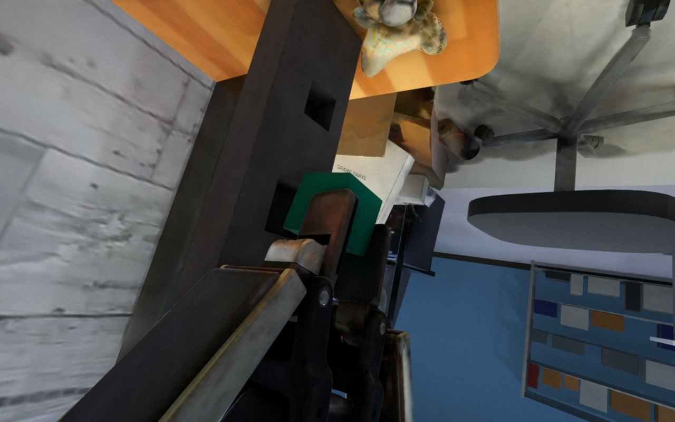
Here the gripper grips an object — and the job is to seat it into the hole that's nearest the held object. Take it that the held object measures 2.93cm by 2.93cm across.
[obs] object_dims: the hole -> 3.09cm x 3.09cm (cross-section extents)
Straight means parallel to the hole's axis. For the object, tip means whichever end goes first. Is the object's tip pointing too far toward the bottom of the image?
No
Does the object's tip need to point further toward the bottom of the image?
Yes
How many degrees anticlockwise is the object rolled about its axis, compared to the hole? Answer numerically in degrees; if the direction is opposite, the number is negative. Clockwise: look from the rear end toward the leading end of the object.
-6
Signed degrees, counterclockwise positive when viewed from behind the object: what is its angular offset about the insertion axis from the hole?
-6
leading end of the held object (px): (313, 210)
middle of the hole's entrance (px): (294, 210)
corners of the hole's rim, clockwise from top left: (280, 172), (319, 193), (307, 243), (264, 230)
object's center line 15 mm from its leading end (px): (334, 213)
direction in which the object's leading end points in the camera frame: [-0.74, -0.10, 0.66]
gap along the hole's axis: 14.8 mm
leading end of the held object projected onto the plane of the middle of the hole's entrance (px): (294, 209)
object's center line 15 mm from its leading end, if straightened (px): (335, 211)
